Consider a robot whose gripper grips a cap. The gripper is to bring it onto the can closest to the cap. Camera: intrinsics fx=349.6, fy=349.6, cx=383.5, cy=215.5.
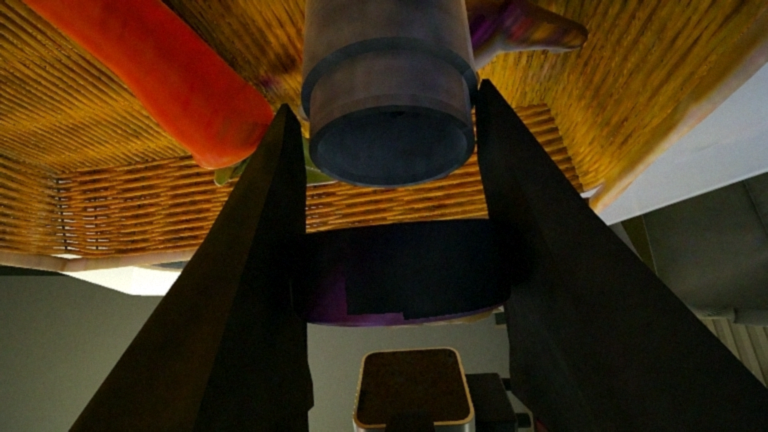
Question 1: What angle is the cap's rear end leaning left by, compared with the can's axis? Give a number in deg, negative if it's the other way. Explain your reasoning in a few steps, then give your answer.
Leading end at (394, 231)
10 mm back along its center line: (398, 273)
If it were straight, that would be at (396, 273)
The difference has a component of 1.4 px right
At about 4.32 px/mm, that's 1.4 / 4.32 = 0.3 mm
Its rear end leans asin(0.3 / 10) = 2° that way, so its leading end points left
=> -2
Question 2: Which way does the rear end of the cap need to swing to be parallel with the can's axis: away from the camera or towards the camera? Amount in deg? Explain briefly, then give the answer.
Leading end at (394, 231)
10 mm back along its center line: (398, 273)
If it were straight, that would be at (396, 273)
The difference has a component of 1.6 px away from the camera
At about 0.71 px/mm, that's 1.6 / 0.71 = 2.3 mm
Its rear end leans asin(2.3 / 10) = 13° that way, so its leading end points towards the camera
=> 13° towards
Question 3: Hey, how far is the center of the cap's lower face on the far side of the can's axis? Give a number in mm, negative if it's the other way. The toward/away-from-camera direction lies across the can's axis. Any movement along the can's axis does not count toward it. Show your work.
Leading end at (394, 231), can at (391, 155)
Gap along the axis ≈ 18.2 mm
Pushed straight on, it lands at (391, 162)
Its miss has a component of 6.8 px away from the camera
Scale that way ≈ 1.9 px/mm
Offset = 6.8 / 1.9 = 3.6 mm
=> 3.6
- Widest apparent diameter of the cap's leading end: 216 px
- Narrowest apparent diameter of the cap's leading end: 13 px
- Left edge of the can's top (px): (310, 160)
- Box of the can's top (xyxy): [307, 104, 476, 188]
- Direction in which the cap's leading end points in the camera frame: [-0.08, -0.99, 0.10]
